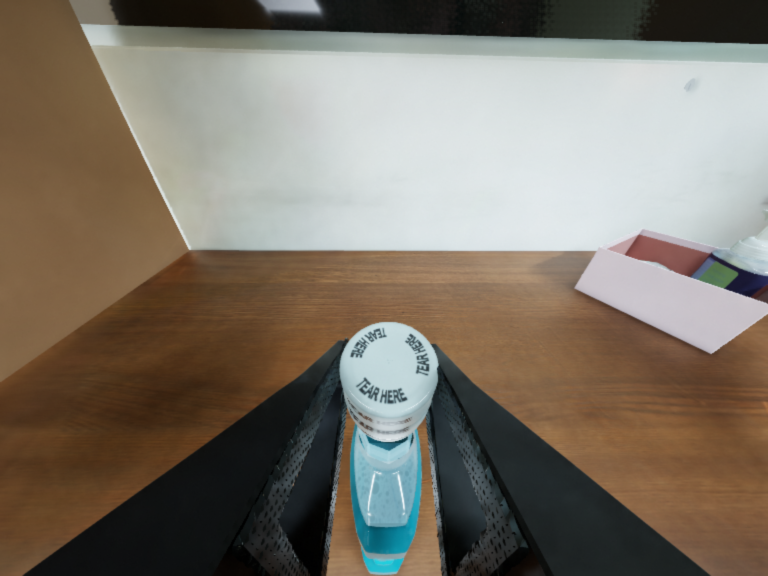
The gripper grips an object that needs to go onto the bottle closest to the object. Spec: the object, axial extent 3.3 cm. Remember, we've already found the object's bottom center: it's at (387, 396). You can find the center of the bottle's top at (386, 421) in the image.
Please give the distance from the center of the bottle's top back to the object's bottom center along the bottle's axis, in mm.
20.9 mm
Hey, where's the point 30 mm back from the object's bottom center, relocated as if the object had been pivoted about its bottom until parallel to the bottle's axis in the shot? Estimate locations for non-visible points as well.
(389, 349)
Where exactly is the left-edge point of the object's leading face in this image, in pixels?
(349, 394)
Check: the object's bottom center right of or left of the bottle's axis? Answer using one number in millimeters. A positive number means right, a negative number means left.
-0.2
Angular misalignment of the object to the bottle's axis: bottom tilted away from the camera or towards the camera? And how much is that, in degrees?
Away, 11°
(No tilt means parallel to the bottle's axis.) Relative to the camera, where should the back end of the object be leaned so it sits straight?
Away from the camera
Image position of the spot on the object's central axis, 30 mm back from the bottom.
(389, 364)
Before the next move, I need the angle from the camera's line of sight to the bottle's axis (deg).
24°
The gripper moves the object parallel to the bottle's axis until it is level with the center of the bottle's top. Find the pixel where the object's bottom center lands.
(386, 420)
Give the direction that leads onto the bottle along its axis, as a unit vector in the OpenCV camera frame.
[-0.01, 0.81, 0.59]
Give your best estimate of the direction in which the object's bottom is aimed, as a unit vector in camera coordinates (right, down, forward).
[0.00, 0.68, 0.73]
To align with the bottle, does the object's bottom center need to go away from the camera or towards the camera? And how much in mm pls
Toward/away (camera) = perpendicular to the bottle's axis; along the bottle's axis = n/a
Towards, 0.3 mm
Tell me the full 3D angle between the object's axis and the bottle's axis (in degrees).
11°
